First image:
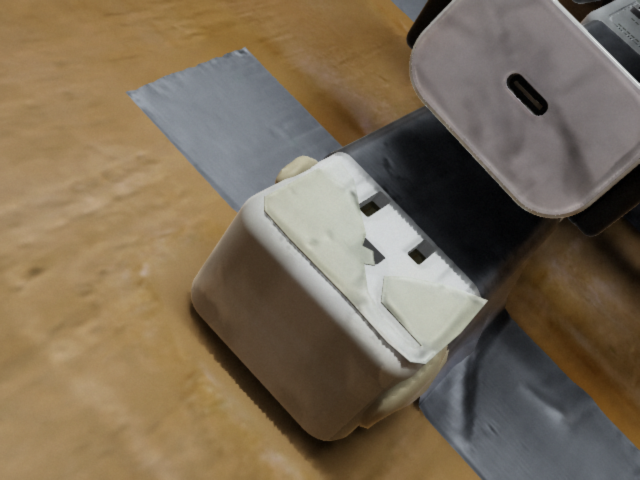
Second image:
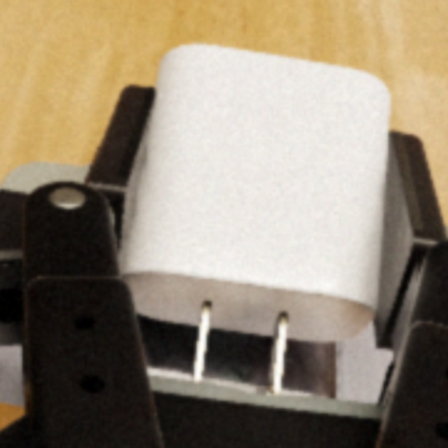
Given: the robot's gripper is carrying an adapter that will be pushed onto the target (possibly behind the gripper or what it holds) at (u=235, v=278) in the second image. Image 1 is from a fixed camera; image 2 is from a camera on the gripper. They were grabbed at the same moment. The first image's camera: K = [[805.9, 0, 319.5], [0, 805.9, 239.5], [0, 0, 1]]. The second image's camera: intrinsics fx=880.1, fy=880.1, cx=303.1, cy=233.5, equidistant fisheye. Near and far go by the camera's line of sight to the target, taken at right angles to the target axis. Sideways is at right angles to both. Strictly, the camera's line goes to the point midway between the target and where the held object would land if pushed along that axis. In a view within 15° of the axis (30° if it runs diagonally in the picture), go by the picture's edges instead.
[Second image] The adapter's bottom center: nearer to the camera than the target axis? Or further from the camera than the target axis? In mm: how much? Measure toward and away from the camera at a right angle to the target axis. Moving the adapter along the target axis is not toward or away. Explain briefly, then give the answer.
The second image: bottom at [249, 226], target at [235, 278]
The first image: bottom at [486, 148], target at [462, 181]
Let g be the gap along the axis, d the offset away from the second image's camera, and s the offset to the right in the second image
s ≈ -0.2 mm
In the second image it looks 10.2 mm out along the axis: 0.63 g + 0.77 d = 10.2
In the first image it looks 8.0 mm out along the axis: 0.87 g - 0.48 d + 0.13 s = 8.0
Solving: g = 11.4 mm, d = 3.9 mm
Final answer: further, 3.9 mm
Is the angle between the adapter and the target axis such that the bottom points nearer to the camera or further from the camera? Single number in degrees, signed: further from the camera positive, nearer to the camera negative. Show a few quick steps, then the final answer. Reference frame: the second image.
If it were straight, the adapter would be seen about 43° from end-on
It's seen about 23° from end-on
Its upper end leans 43 - 23 = 20° nearer to the camera, so its bottom points further from the camera
Final answer: +20
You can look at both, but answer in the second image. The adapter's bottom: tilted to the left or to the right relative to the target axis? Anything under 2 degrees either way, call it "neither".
neither
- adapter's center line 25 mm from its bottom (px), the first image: [584, 57]
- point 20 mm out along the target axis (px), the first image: [522, 115]
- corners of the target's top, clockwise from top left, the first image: [339, 148], [446, 95], [566, 210], [484, 293]
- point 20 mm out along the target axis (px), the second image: [255, 210]
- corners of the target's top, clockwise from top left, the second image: [152, 176], [332, 207], [333, 397], [119, 365]
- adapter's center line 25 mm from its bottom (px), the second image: [266, 169]
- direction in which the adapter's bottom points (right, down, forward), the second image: [-0.16, 0.36, 0.92]
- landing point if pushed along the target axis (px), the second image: [239, 264]
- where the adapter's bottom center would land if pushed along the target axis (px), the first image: [453, 185]
